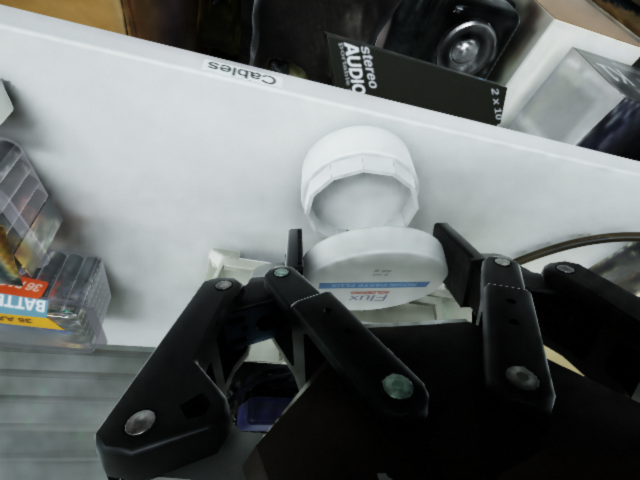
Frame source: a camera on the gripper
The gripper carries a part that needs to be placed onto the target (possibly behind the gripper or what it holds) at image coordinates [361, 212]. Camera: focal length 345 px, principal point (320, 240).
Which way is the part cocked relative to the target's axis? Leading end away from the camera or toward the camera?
toward
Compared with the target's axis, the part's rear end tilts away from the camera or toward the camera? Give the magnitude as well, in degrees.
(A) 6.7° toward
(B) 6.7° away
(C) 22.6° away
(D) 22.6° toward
B
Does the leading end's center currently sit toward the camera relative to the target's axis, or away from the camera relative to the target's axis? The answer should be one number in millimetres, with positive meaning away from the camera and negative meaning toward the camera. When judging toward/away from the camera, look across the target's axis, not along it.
0.7
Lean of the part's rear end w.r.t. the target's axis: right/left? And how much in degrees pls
right, 0.3°
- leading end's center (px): (370, 261)
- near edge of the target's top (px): (355, 170)
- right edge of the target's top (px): (419, 203)
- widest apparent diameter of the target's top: 113 px
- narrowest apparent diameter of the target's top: 74 px
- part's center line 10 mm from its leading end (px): (373, 281)
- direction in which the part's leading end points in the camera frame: [-0.06, -0.86, 0.50]
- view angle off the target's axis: 49.5°
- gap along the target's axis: 29.5 mm
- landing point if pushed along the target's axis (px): (363, 212)
